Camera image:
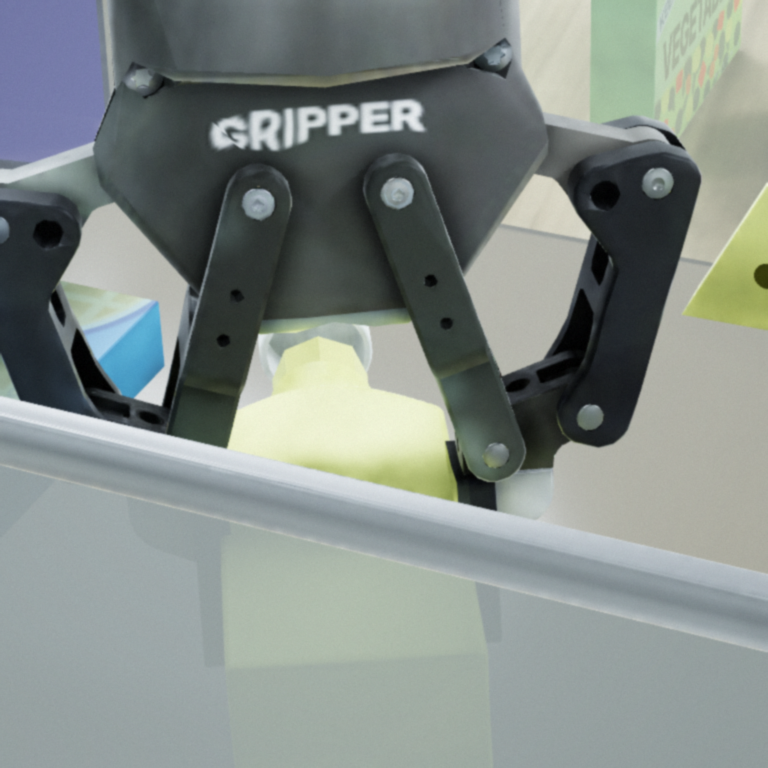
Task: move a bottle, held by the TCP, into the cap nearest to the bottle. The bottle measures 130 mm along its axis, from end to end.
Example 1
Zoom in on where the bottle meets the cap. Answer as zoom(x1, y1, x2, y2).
zoom(190, 270, 470, 550)
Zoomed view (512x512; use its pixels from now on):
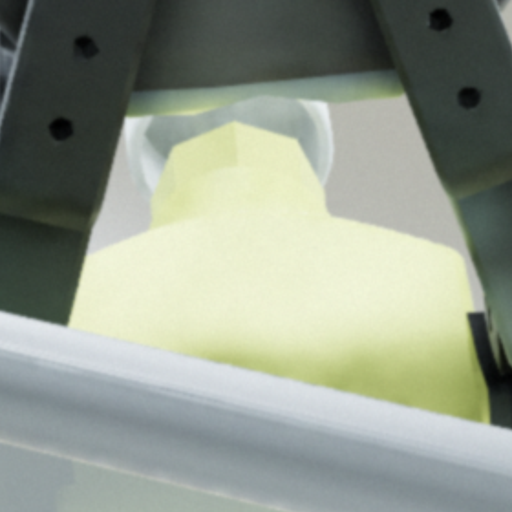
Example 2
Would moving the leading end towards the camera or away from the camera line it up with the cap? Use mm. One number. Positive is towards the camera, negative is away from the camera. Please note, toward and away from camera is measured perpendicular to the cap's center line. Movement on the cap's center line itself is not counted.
-1.6
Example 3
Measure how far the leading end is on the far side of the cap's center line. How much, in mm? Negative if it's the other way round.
-1.6
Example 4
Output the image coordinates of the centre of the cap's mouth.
[230, 153]
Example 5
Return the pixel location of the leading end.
[237, 195]
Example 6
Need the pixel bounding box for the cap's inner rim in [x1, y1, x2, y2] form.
[140, 75, 318, 228]
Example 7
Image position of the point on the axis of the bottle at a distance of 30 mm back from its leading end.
[251, 327]
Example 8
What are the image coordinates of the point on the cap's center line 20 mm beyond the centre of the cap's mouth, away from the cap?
[241, 236]
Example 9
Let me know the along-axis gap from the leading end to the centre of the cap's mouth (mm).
12.8 mm
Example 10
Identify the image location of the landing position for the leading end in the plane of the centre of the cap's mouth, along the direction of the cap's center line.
[229, 142]
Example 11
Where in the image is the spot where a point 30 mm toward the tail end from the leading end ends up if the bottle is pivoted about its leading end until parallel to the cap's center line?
[255, 327]
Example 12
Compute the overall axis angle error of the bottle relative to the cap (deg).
1 degree
